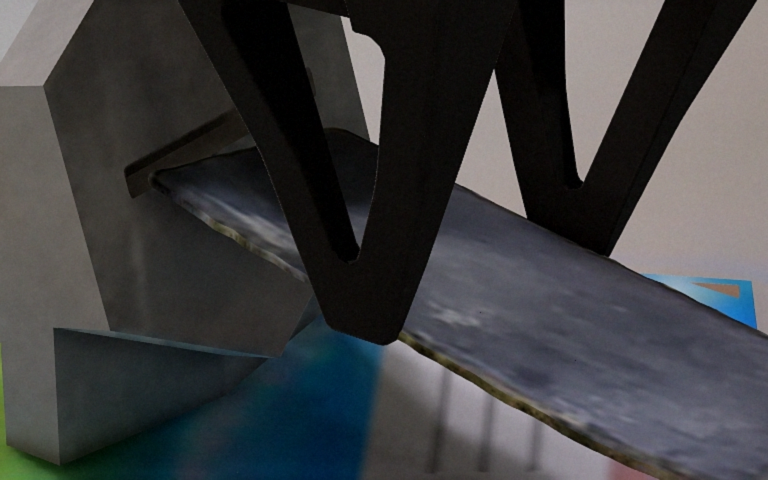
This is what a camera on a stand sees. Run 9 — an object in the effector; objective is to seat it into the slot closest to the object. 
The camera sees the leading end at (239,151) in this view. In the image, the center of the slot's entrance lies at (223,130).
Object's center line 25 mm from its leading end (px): (332,200)
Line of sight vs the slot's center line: 47.6°
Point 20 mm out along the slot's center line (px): (301,129)
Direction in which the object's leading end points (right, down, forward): [-0.72, -0.38, 0.57]
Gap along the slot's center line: 4.4 mm
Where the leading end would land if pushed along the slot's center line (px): (222,151)
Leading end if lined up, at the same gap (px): (240,130)
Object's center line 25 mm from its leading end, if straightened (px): (338,151)
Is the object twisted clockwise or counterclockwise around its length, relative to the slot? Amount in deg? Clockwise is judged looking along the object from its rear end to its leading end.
8.9° clockwise
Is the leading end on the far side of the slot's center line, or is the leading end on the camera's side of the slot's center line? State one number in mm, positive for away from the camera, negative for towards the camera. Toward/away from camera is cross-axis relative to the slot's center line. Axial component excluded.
-0.4
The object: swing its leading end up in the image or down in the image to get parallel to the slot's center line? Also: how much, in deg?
21.5° down
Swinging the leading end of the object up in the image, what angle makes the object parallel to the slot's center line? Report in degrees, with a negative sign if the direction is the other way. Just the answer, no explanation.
-21.5
